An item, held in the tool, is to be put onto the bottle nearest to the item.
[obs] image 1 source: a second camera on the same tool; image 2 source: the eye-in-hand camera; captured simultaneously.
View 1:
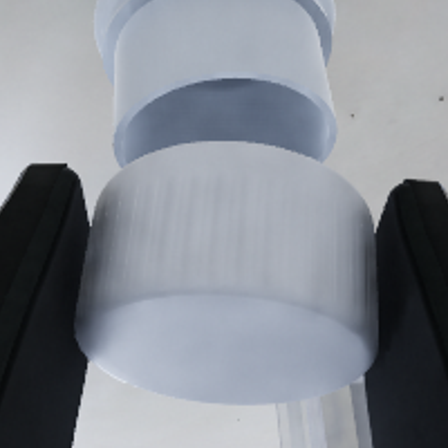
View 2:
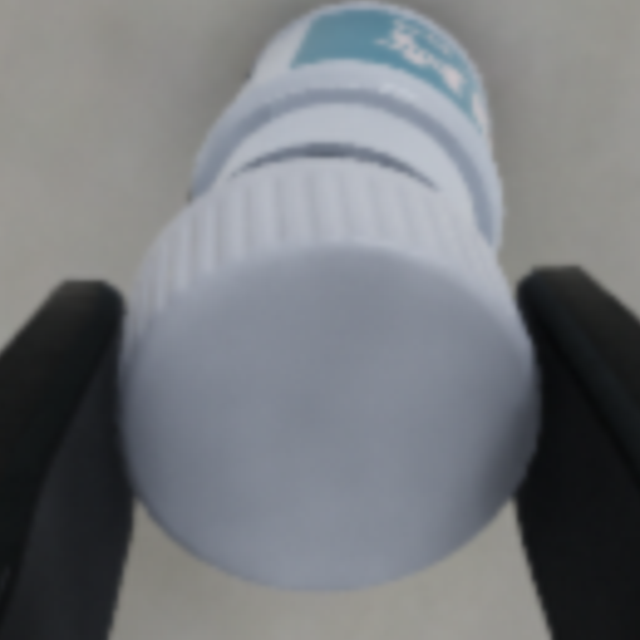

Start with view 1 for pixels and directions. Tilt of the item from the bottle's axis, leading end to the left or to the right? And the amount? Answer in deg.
right, 8°

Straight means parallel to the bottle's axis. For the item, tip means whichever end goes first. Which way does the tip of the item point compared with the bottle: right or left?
Right

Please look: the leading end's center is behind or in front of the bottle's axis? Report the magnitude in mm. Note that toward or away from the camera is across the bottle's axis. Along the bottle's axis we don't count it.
0 mm

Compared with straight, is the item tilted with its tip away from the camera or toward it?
It's tilted with its tip away from the camera.

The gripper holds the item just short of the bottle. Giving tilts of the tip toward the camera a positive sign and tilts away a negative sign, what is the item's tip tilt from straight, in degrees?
-5°

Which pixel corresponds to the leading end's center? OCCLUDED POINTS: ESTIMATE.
(233, 228)

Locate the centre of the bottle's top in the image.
(225, 145)

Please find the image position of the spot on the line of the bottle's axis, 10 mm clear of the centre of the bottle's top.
(231, 208)

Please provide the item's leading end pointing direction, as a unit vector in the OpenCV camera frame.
[0.04, -0.84, 0.54]

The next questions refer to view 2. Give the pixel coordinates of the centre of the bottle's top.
(329, 286)

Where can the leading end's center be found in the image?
(317, 332)

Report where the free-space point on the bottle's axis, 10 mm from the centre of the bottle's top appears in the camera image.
(321, 324)

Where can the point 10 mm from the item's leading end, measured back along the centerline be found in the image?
(324, 384)

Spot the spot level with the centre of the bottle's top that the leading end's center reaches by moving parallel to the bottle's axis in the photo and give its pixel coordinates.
(328, 282)

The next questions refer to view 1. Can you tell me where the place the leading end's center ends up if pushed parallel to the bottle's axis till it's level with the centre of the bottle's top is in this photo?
(226, 147)

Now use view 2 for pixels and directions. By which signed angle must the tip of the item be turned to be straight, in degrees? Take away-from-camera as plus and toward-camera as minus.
+3°

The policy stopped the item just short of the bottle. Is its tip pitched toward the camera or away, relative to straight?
Its tip is pitched toward the camera.
